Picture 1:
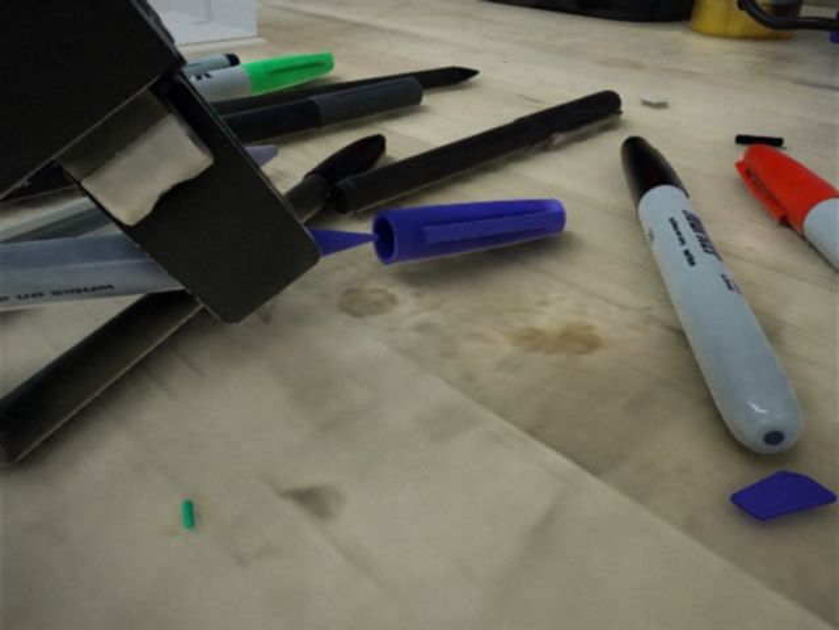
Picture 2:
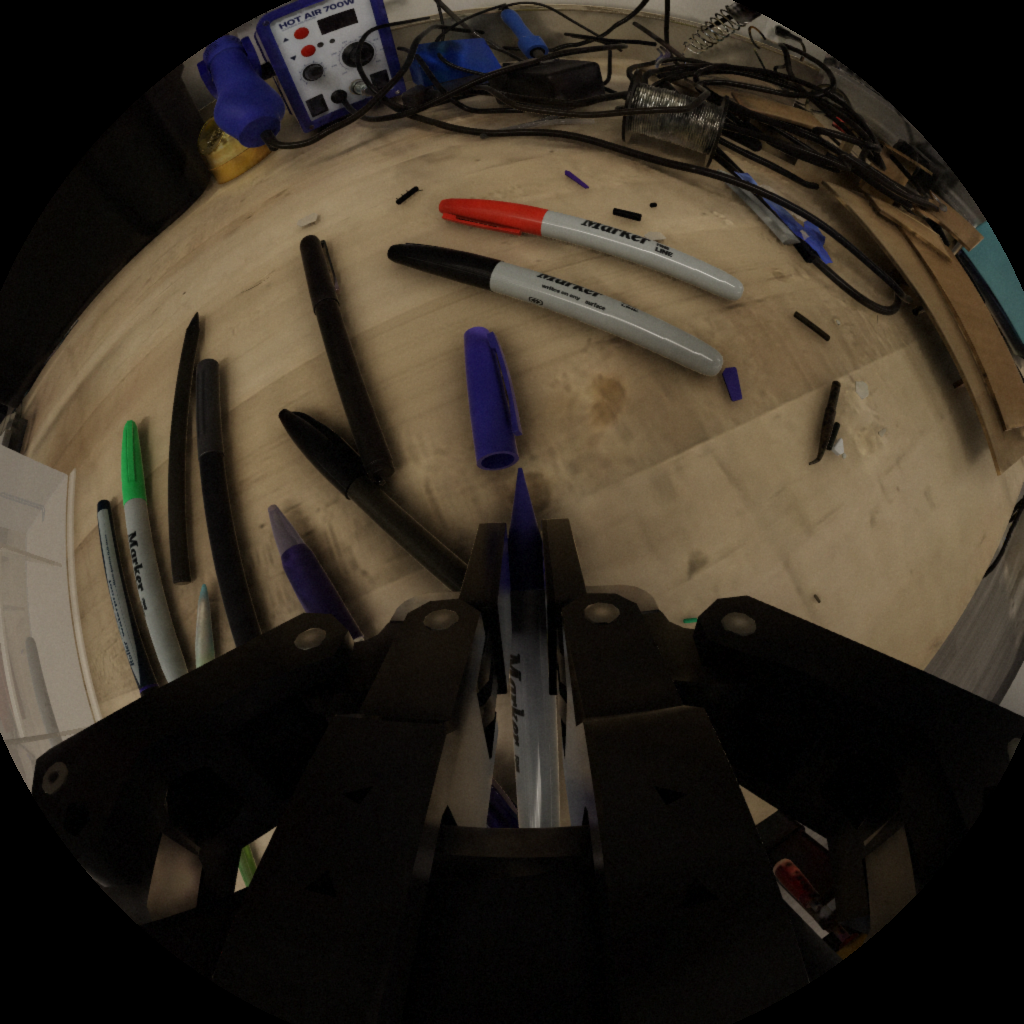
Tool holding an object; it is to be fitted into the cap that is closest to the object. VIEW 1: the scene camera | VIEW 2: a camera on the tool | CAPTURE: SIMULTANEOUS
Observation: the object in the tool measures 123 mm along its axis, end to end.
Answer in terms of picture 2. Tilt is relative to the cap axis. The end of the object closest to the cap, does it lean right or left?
It leans right.

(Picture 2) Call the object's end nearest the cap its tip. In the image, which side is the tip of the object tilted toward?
Right

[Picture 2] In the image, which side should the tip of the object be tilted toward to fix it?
Left

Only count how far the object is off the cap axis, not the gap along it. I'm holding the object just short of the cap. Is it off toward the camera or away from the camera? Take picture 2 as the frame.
It's off toward the camera.

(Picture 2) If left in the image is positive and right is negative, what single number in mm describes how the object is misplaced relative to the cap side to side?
-6 mm

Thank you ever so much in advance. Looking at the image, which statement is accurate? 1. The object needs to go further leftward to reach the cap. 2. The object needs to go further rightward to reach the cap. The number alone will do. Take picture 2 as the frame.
1

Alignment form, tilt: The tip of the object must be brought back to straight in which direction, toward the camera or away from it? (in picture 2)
The tip must be brought back 2° away from the camera.

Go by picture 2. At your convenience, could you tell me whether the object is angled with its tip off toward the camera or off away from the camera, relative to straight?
Toward

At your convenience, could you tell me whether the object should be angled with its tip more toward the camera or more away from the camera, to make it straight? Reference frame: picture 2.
Away
